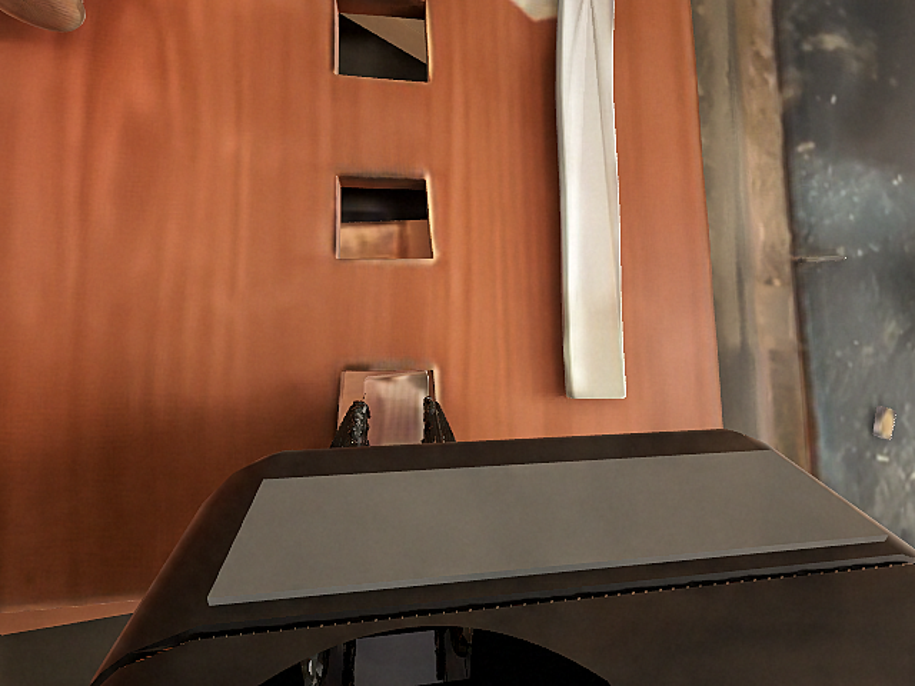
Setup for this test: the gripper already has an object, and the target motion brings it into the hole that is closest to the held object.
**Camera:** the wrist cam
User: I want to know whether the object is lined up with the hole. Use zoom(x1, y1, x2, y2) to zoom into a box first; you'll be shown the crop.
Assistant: zoom(310, 310, 500, 500)
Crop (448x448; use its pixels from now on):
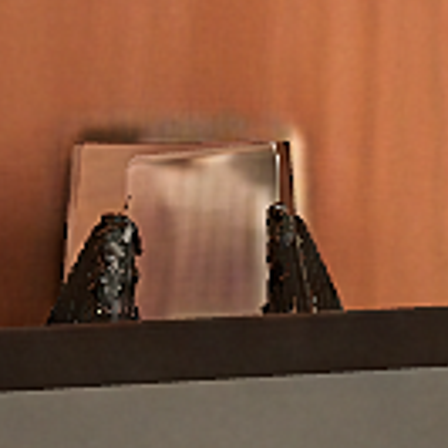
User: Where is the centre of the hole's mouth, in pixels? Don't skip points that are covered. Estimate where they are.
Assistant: [181, 240]
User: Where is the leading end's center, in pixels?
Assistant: [201, 256]
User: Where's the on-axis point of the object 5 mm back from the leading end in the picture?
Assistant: [201, 266]
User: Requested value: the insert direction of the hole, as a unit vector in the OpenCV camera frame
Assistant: [-0.15, 0.07, 0.99]
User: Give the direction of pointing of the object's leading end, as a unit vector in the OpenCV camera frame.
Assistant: [-0.13, -0.11, 0.99]
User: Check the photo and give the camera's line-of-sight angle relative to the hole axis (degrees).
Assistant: 6 degrees
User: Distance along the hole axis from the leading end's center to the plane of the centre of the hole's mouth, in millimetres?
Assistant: Hard to tell from nearly end-on: about 0 to 13 mm. A side view would help.
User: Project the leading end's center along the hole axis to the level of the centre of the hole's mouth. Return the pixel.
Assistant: [202, 252]
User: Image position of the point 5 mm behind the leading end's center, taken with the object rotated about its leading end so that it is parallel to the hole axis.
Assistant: [201, 260]
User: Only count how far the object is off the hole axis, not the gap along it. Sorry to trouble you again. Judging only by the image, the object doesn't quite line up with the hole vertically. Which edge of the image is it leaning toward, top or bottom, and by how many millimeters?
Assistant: Bottom, 1.9 mm
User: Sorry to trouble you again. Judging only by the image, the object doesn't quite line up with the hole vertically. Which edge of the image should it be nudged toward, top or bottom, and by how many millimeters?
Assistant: Top, 1.9 mm
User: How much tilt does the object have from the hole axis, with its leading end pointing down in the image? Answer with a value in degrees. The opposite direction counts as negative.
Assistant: -10
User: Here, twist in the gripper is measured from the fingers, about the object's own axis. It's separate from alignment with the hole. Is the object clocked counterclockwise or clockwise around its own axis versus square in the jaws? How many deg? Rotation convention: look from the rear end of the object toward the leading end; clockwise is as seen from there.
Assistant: Counterclockwise, 1 degree
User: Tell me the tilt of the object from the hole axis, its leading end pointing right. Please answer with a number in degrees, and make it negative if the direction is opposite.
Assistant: 1
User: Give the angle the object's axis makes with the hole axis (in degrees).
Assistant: 10 degrees
